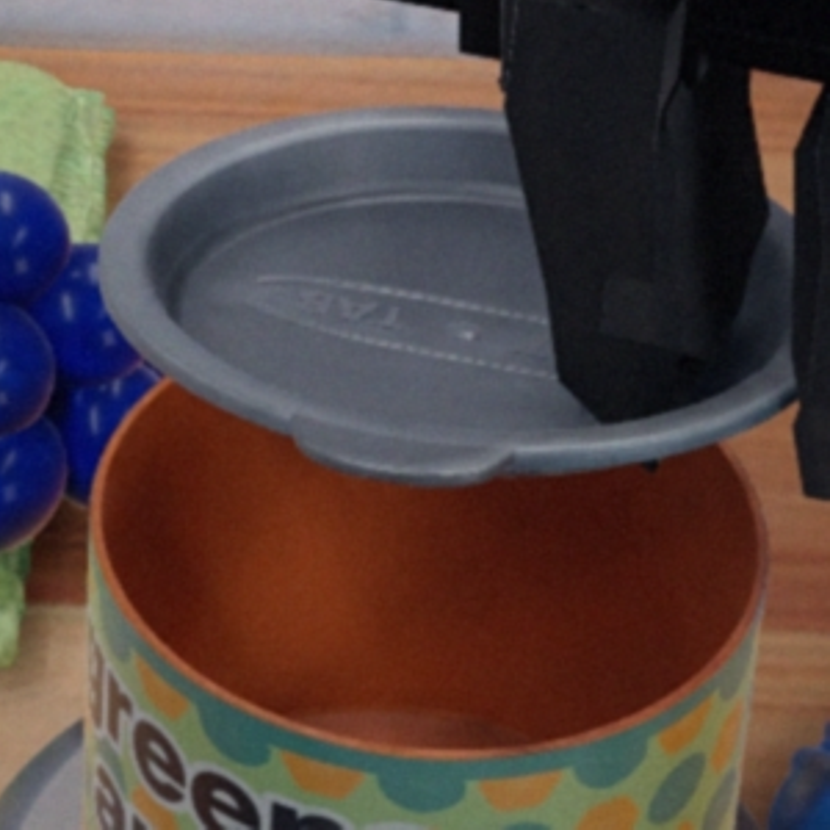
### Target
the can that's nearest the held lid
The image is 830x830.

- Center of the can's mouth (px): (428,522)
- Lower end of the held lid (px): (465,336)
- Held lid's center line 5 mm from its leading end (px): (469,286)
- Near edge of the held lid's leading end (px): (448,485)
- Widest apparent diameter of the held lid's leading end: 609 px
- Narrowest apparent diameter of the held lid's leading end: 287 px
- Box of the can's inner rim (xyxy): [102, 314, 751, 750]
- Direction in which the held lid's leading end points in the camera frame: [-0.03, 0.88, 0.47]
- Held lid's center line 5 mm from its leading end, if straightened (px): (470,292)
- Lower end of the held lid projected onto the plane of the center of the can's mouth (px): (440,573)
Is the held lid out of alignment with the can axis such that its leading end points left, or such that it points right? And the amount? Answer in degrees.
1° right
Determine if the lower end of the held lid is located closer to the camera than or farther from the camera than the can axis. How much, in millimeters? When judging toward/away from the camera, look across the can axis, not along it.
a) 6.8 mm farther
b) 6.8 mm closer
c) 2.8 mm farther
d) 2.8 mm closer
b
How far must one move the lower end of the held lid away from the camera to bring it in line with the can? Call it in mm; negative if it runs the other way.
6.8
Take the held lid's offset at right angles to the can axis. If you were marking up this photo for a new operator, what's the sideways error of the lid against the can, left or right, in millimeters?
Right, 1.6 mm
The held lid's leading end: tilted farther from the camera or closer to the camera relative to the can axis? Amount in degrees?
11° closer
